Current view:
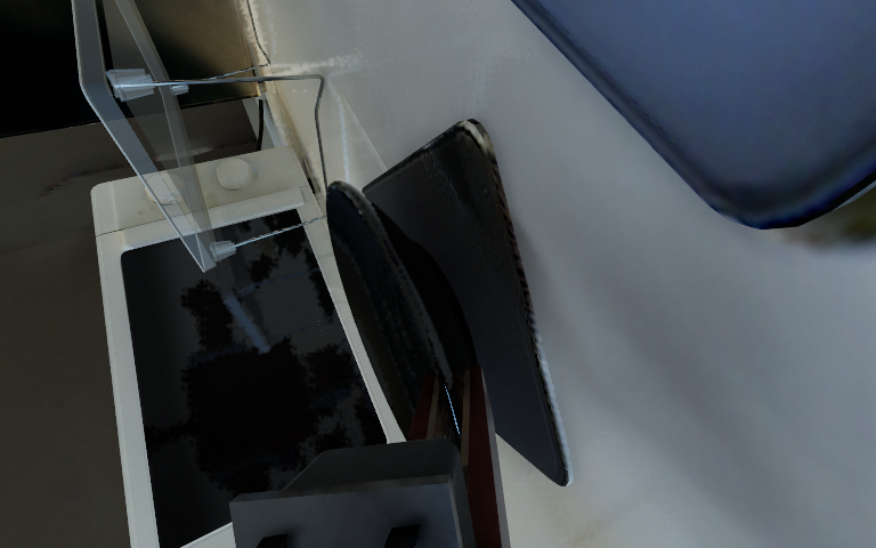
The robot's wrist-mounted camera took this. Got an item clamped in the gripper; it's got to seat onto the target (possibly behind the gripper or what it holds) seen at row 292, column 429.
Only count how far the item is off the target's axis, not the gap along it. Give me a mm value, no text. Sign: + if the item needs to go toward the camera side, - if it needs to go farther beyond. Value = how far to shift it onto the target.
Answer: -28.1

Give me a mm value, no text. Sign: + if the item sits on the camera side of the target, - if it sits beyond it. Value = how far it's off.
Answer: 28.1

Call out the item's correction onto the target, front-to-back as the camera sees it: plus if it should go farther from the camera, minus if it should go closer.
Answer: +28.1 mm

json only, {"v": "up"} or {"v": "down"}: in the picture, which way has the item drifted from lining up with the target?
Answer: {"v": "down"}

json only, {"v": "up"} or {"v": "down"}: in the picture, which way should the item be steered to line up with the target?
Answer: {"v": "up"}
